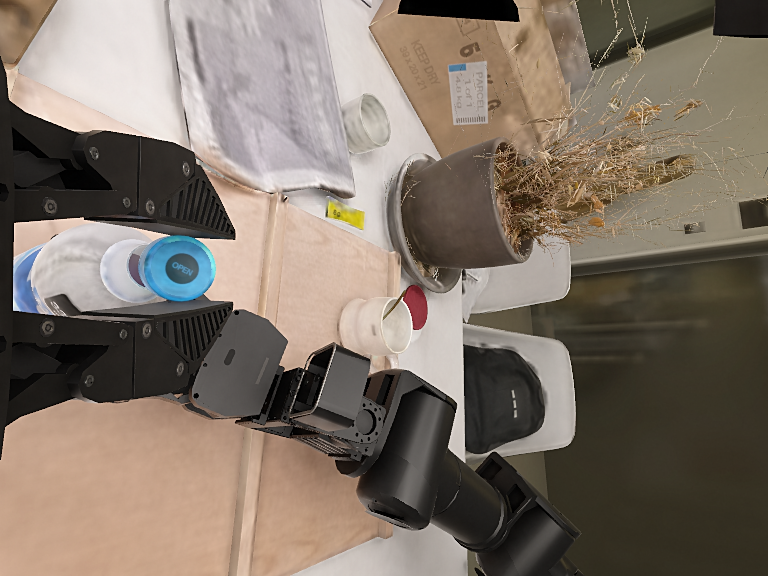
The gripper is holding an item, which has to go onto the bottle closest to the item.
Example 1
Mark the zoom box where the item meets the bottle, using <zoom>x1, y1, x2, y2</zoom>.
<zoom>100, 200, 230, 330</zoom>
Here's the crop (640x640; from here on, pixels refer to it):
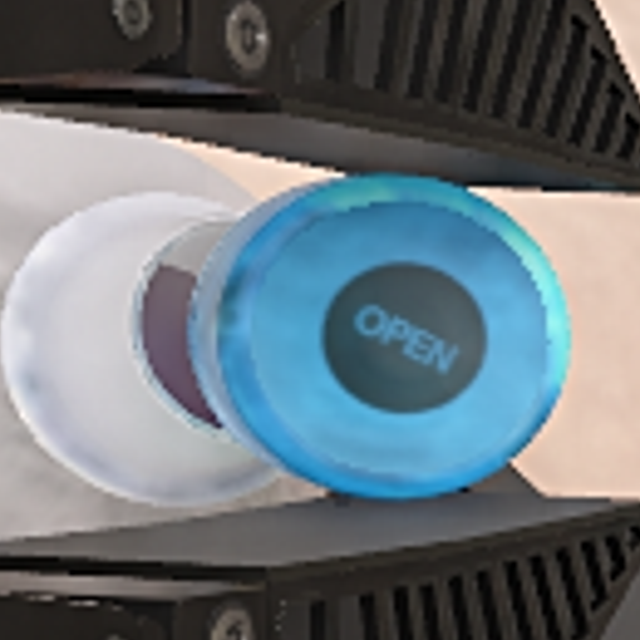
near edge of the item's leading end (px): (194, 374)
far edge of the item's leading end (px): (527, 295)
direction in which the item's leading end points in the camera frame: [-0.60, -0.06, 0.79]
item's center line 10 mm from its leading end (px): (390, 336)
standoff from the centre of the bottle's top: 16 mm

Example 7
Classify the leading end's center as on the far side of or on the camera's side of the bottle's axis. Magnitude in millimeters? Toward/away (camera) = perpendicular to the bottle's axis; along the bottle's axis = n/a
2 mm to the far side

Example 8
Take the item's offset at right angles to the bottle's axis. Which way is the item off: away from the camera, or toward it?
away

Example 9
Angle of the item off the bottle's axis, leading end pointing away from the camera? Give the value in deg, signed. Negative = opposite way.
20

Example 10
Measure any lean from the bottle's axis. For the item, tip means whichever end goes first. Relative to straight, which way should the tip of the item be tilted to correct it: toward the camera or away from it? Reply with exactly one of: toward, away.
toward
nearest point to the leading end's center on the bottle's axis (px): (334, 309)

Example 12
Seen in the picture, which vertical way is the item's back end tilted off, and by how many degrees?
Down, 4°

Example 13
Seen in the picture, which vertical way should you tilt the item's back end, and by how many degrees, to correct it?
Up, 4°
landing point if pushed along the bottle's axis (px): (287, 353)
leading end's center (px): (368, 333)
